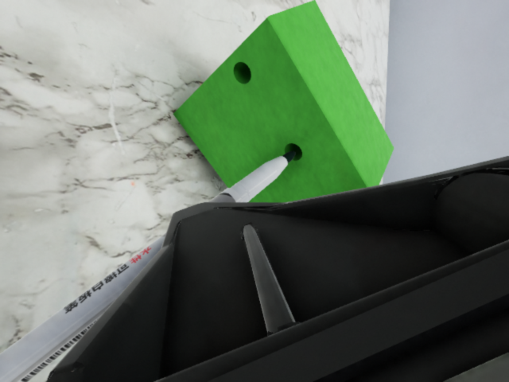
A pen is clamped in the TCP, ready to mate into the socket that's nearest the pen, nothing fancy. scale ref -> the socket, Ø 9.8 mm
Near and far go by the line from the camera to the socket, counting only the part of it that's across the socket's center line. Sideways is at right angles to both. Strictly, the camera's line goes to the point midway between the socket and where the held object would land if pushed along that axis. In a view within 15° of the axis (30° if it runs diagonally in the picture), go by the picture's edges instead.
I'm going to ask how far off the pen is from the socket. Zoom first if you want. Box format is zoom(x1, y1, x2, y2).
zoom(230, 110, 330, 210)
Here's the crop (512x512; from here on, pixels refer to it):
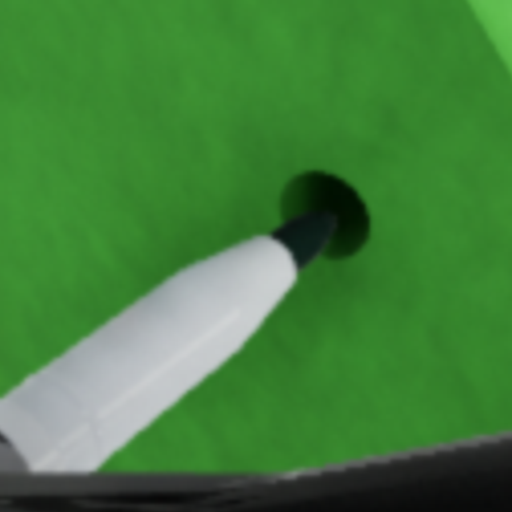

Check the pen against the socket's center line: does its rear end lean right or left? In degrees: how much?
Left, 9°

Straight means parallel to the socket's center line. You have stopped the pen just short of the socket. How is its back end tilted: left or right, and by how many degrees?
Left, 9°

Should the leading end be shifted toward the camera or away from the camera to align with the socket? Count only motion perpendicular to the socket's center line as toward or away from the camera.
Away

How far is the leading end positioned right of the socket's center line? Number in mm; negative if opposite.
+0.6

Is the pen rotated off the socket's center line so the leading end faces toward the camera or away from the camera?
Toward

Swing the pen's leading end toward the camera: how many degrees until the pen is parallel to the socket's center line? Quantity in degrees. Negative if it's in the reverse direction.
-9

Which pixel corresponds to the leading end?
(331, 216)

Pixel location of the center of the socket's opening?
(324, 215)

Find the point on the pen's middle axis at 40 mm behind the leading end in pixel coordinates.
(27, 449)

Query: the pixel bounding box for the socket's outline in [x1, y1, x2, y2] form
[279, 171, 369, 258]

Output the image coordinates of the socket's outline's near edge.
(350, 185)

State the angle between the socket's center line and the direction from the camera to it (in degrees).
39°

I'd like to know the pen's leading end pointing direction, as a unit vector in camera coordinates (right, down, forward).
[0.68, -0.54, 0.50]

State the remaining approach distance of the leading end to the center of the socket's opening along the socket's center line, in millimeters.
4.3 mm

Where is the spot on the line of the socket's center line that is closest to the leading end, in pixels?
(305, 237)

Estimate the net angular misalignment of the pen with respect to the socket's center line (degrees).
12°
